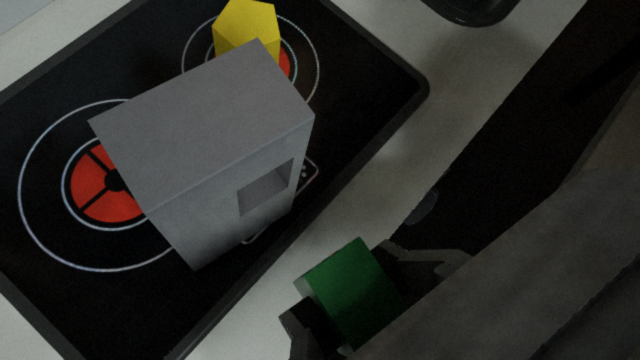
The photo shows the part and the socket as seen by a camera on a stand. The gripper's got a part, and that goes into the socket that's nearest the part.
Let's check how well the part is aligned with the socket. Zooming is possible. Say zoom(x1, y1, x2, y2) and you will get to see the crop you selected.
zoom(140, 70, 430, 360)
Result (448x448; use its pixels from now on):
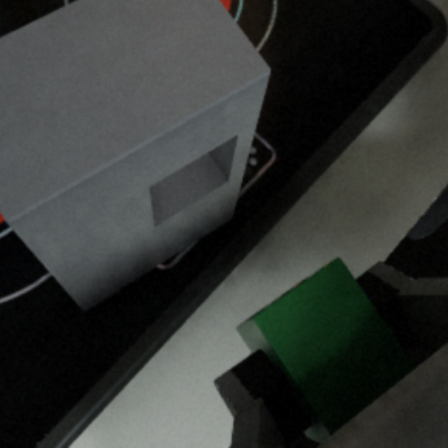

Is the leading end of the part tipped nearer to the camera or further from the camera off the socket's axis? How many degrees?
nearer, 4°

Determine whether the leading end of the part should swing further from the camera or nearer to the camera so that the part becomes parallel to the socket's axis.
further

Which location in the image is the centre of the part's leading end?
[283, 294]

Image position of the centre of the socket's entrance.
[193, 184]

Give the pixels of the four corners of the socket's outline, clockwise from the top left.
[149, 187], [238, 134], [228, 181], [154, 227]

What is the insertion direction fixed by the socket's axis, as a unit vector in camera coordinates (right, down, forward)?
[-0.57, -0.80, 0.20]

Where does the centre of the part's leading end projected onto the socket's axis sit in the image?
[273, 302]

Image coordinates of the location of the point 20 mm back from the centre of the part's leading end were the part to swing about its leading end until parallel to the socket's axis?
[327, 358]

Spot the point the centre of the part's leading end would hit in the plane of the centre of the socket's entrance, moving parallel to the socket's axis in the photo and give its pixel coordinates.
[200, 174]

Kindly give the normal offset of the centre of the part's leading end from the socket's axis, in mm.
5 mm
